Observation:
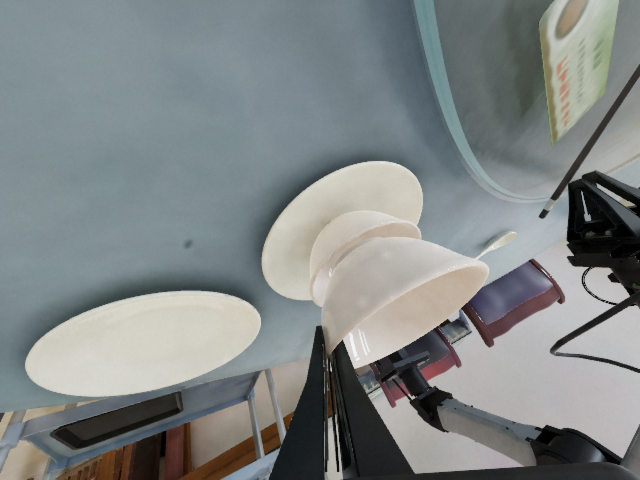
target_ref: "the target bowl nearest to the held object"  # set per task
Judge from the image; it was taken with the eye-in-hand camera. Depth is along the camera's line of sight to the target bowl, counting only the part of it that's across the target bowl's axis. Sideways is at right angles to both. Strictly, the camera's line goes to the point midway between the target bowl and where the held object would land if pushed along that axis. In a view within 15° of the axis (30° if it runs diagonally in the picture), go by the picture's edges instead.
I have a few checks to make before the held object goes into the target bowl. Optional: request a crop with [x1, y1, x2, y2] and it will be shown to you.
[220, 100, 520, 400]
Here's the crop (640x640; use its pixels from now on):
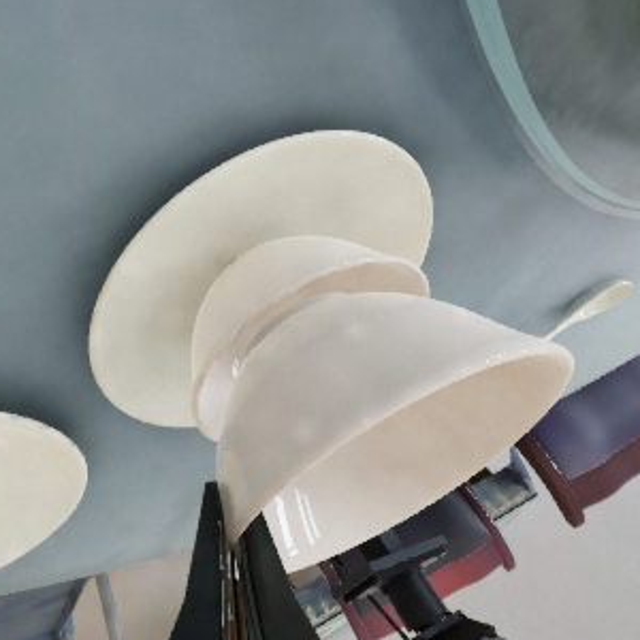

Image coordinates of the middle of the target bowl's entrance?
(316, 365)

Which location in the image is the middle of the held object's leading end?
(303, 344)

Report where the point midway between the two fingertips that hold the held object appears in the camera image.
(224, 498)

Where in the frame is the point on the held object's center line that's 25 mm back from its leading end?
(341, 399)

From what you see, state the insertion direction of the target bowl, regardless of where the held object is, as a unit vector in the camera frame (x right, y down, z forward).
[-0.40, -0.65, 0.65]

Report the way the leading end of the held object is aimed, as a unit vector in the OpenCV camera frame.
[-0.38, -0.66, 0.65]

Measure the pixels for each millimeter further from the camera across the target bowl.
1.1

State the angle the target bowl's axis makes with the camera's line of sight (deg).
63°

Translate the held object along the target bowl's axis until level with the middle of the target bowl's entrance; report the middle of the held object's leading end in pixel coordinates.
(296, 335)

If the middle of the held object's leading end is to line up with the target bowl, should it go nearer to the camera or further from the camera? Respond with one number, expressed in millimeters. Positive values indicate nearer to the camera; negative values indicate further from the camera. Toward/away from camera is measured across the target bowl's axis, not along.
-29.2

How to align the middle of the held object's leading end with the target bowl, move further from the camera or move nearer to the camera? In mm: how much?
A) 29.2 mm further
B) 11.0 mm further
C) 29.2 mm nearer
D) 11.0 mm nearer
A

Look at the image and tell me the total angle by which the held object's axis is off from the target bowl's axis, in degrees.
1°
